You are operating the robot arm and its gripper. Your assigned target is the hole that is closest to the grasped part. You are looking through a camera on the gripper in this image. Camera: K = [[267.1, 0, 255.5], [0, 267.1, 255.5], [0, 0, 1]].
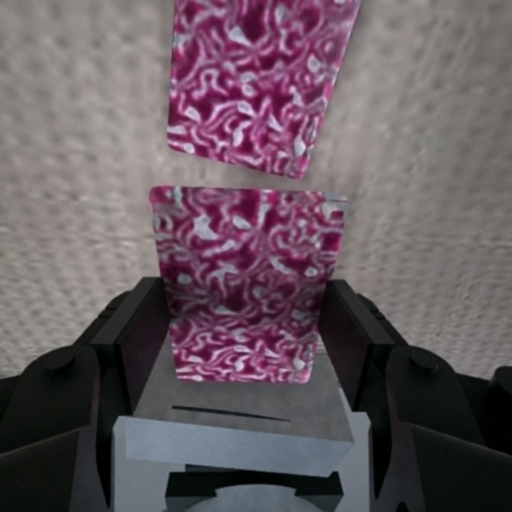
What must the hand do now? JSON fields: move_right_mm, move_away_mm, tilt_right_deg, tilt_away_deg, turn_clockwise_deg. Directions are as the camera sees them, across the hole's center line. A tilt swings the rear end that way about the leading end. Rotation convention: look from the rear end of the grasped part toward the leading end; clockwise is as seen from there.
{"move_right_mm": 0.1, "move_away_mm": -0.2, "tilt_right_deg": 10, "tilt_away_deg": 3, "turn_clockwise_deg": 0}
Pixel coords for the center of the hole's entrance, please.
(233, 413)
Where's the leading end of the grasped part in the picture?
(243, 381)
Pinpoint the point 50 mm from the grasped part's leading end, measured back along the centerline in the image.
(246, 293)
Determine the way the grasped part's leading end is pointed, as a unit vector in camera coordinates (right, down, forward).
[-0.05, 0.87, 0.50]
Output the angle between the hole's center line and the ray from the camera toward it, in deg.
31°
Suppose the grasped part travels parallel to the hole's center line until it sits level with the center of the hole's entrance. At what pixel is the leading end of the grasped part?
(233, 412)
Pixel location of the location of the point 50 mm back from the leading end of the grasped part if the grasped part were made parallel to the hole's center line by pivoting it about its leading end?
(272, 296)
